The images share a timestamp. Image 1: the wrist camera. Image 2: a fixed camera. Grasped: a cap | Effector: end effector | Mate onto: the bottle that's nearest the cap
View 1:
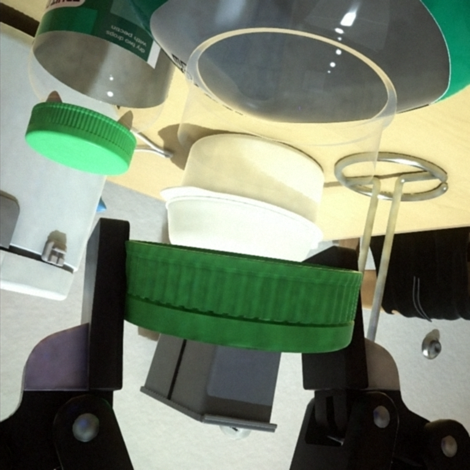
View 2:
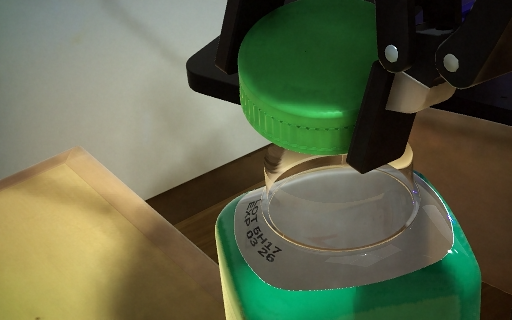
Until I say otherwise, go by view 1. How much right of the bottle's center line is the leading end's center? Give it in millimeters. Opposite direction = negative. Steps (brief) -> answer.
Leading end at (241, 255), bottle at (286, 102)
Gap along the axis ≈ 43.2 mm
Pushed straight on, it lands at (277, 99)
Its miss has a component of 9.5 px left
Scale that way ≈ 3.75 px/mm
Offset = 9.5 / 3.75 = 2.5 mm
Final answer: -2.5

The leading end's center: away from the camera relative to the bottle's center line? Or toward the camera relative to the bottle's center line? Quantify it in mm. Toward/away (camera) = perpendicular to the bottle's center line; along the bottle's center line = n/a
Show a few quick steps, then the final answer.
View 1: leading end at (241, 255), bottle at (286, 102)
View 2: leading end at (328, 90), bottle at (340, 196)
Let g be the gap along the axis, d the offset away from view 1's camera, and s the offset to the right in view 1
s ≈ -2.5 mm
In view 1 it looks 38.1 mm out along the axis: 0.89 g + 0.46 d = 38.1
In view 2 it looks 35.3 mm out along the axis: 0.8 g - 0.55 d - 0.24 s = 35.3
Solving: g = 43.1 mm, d = -0.5 mm
Final answer: toward, 0.5 mm

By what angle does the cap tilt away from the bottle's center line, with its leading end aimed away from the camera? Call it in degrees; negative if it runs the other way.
-11

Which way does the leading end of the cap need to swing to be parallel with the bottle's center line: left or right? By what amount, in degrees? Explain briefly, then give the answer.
Leading end at (241, 255)
10 mm back along its center line: (236, 295)
If it were straight, that would be at (232, 294)
The difference has a component of 3.6 px right
At about 4.06 px/mm, that's 3.6 / 4.06 = 0.9 mm
Its tail end leans asin(0.9 / 10) = 5° that way, so its leading end points left
Final answer: right, 5 degrees
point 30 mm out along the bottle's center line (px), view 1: (262, 208)
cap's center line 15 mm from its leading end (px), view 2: (327, 57)
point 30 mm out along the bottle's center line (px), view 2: (336, 125)
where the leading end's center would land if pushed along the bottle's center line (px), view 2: (333, 194)

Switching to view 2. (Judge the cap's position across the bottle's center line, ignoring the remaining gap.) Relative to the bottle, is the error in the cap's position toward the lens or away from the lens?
Away from the lens

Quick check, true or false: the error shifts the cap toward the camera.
False

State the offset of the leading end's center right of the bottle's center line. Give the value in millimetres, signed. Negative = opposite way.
-2.2
